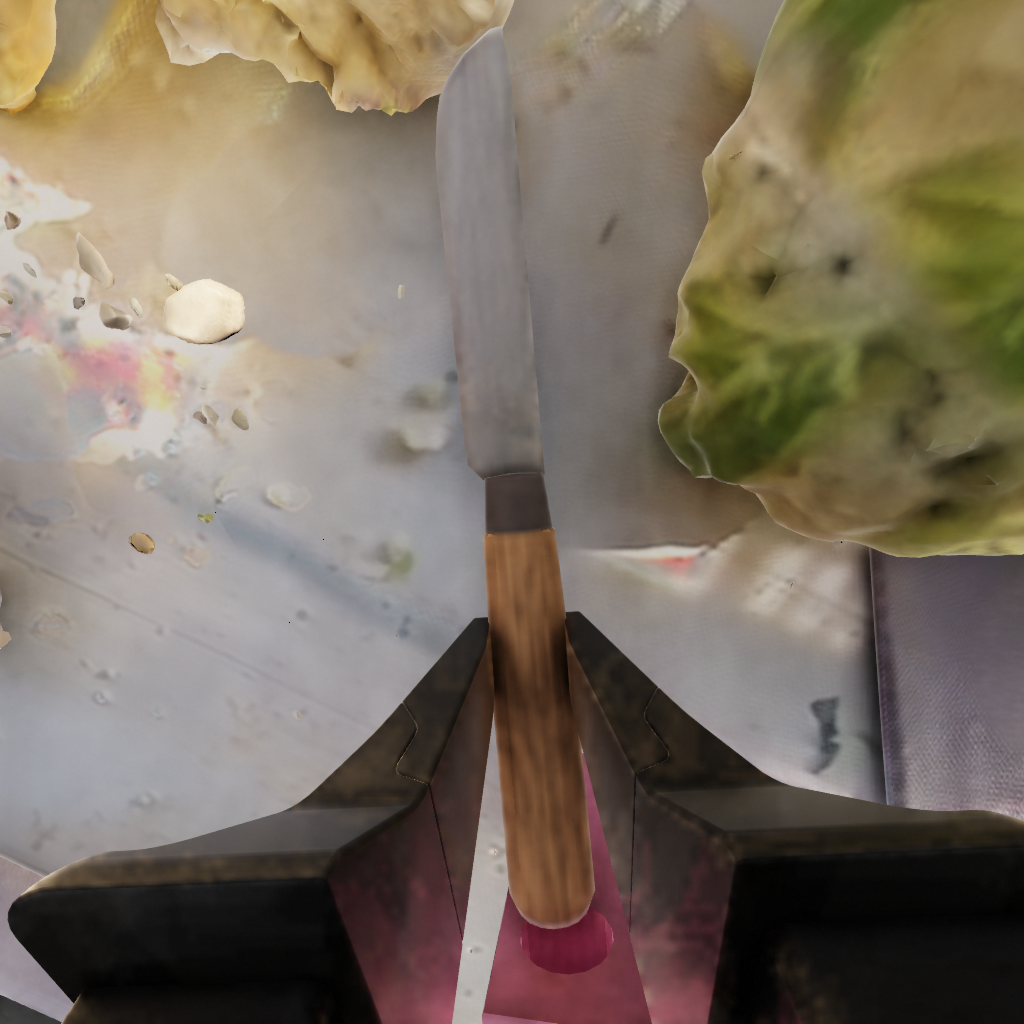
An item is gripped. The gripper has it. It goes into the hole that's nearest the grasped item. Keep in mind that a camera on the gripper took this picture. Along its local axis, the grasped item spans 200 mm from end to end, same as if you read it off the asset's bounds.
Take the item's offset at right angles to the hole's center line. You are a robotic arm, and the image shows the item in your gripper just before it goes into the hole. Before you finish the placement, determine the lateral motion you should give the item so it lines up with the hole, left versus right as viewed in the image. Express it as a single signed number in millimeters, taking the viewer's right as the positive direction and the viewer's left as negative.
+2.5 mm

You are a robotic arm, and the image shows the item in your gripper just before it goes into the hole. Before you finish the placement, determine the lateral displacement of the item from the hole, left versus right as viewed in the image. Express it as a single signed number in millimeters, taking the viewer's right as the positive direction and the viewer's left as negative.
-2.5 mm

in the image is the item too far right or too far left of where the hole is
too far left

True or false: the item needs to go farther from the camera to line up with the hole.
False

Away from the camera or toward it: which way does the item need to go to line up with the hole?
toward
